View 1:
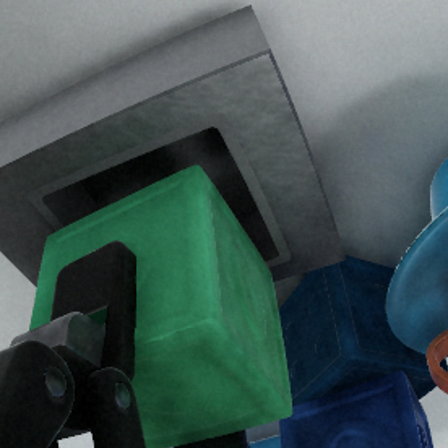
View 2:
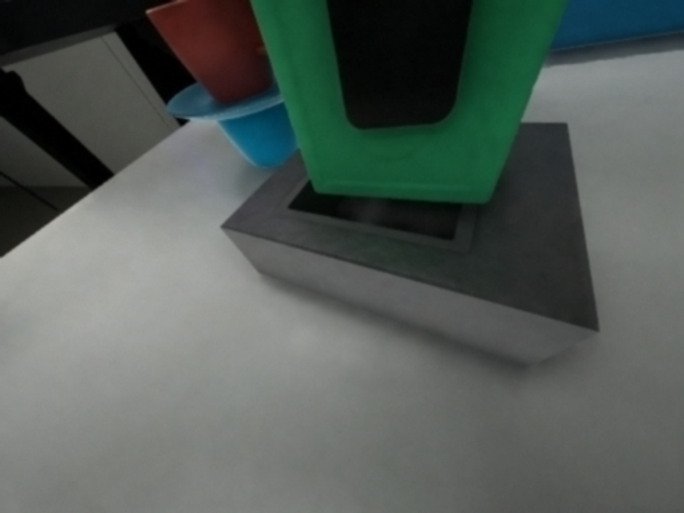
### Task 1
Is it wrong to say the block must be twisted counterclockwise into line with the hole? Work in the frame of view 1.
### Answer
Yes
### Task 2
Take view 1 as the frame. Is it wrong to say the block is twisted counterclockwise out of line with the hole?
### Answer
No
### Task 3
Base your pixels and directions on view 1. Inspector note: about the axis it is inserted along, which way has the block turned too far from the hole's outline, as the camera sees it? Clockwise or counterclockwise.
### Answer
counterclockwise
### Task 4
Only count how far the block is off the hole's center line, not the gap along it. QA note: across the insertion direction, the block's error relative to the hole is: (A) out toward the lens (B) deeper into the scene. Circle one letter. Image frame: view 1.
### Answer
B
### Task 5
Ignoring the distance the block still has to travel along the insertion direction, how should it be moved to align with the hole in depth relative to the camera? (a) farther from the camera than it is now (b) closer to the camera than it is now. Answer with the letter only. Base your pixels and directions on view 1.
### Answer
b
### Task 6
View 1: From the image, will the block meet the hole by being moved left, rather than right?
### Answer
No
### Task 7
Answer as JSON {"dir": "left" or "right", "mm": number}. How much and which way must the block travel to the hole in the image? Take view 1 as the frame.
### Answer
{"dir": "right", "mm": 1}
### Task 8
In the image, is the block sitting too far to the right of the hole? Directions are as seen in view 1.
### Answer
No
